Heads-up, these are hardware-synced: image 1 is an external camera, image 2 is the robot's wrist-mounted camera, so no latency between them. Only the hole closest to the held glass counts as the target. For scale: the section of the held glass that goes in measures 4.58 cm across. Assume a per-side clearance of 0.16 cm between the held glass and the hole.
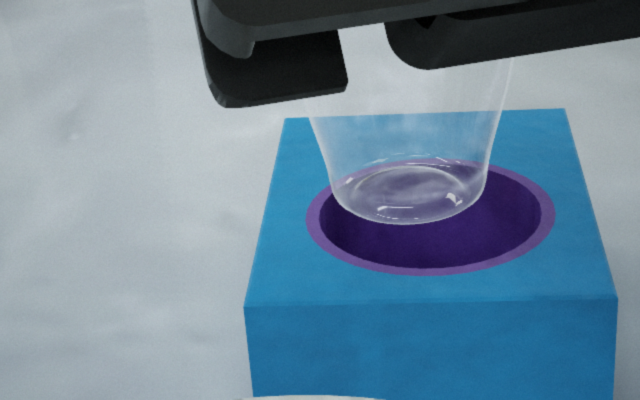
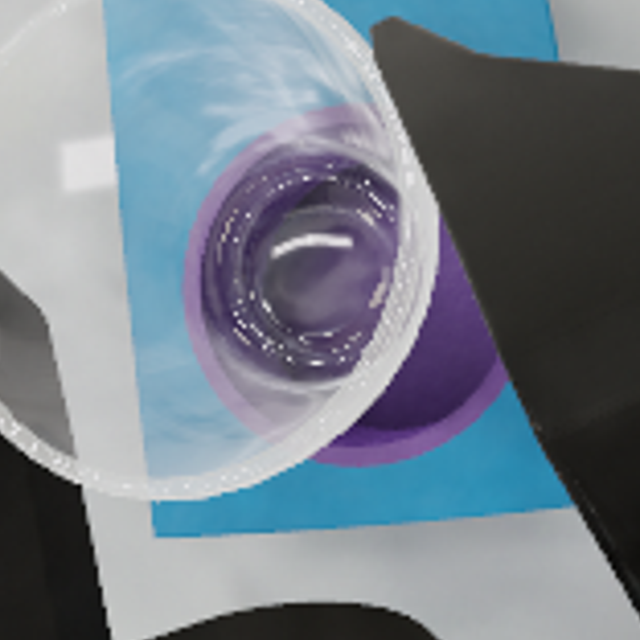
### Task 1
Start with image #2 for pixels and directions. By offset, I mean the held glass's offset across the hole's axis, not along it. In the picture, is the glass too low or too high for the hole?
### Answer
It's too high in the picture.
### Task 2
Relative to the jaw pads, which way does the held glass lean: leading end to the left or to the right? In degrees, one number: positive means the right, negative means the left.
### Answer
-0.1
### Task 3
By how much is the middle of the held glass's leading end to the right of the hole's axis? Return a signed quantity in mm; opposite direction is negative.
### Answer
-4.8
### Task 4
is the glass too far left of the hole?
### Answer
yes
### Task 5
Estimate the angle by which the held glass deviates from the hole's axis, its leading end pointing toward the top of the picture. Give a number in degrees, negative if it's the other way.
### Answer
-0.8
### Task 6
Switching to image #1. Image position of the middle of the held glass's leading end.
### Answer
[408, 195]
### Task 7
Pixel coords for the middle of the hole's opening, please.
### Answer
[429, 212]
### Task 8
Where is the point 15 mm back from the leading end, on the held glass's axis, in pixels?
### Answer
[406, 133]
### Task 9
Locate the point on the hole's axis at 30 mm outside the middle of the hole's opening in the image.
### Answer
[425, 86]
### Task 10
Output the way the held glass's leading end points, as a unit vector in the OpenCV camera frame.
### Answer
[0.07, 0.89, 0.45]
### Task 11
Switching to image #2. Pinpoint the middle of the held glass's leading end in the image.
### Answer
[316, 269]
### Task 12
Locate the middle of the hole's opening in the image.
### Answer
[352, 283]
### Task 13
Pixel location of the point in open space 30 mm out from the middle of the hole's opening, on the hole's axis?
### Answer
[293, 268]
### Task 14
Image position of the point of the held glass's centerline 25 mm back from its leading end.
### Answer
[260, 252]
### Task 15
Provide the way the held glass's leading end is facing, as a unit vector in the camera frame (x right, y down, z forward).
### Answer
[0.33, 0.08, 0.94]
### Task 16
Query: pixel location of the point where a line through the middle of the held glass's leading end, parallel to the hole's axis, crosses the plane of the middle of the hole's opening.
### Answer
[321, 270]
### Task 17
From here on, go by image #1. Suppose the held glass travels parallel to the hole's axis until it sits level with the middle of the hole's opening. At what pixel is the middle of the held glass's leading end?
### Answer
[409, 207]
